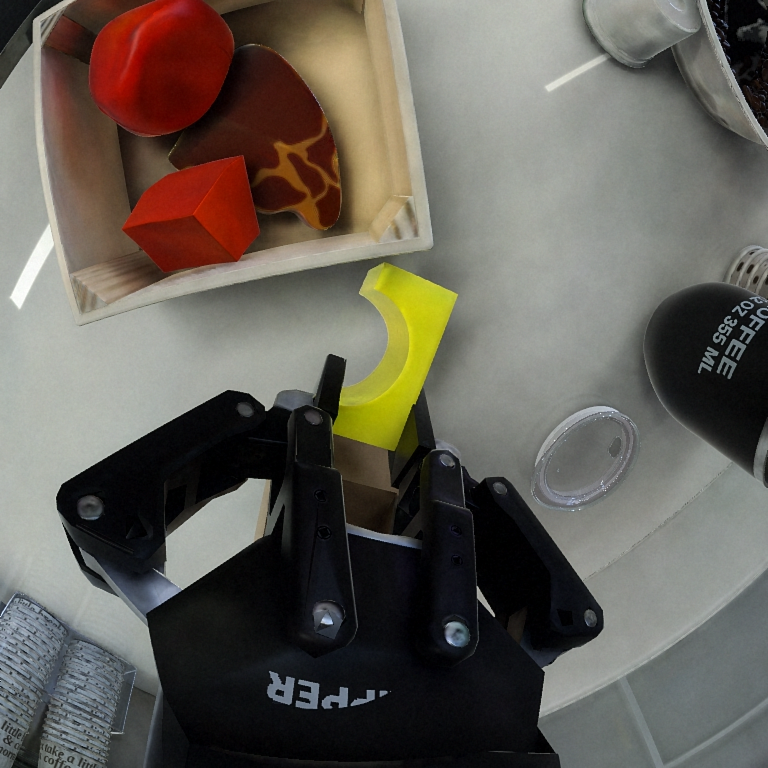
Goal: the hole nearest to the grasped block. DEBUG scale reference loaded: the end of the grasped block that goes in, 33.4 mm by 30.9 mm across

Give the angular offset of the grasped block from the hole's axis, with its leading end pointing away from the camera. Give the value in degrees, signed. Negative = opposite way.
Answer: -17
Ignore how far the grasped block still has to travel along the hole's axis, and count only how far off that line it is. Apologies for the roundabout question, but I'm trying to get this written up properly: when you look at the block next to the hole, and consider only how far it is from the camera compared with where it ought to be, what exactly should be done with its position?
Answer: Move it closer to the camera
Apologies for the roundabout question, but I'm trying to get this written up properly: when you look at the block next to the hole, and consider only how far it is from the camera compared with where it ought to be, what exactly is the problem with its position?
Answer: It's too far from the camera
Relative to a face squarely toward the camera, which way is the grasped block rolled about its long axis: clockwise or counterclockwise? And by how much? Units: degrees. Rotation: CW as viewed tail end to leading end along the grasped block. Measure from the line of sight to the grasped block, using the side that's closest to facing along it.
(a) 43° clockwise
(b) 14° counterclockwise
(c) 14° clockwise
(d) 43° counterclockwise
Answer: b
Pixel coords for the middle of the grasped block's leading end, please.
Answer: (354, 430)
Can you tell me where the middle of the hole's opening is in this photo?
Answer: (365, 512)
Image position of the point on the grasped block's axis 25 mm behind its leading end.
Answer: (378, 370)
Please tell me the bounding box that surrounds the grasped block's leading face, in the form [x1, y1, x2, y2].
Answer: [315, 409, 393, 452]
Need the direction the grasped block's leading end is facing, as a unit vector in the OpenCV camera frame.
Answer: [-0.37, 0.93, 0.08]
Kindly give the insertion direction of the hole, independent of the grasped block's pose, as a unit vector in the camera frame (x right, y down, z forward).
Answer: [-0.38, 0.85, 0.37]
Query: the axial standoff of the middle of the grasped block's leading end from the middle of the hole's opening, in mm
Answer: 22
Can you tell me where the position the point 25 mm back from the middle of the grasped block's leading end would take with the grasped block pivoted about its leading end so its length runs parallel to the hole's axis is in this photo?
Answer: (379, 375)
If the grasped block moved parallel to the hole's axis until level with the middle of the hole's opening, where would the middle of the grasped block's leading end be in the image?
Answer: (336, 472)
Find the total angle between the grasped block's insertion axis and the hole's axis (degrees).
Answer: 17
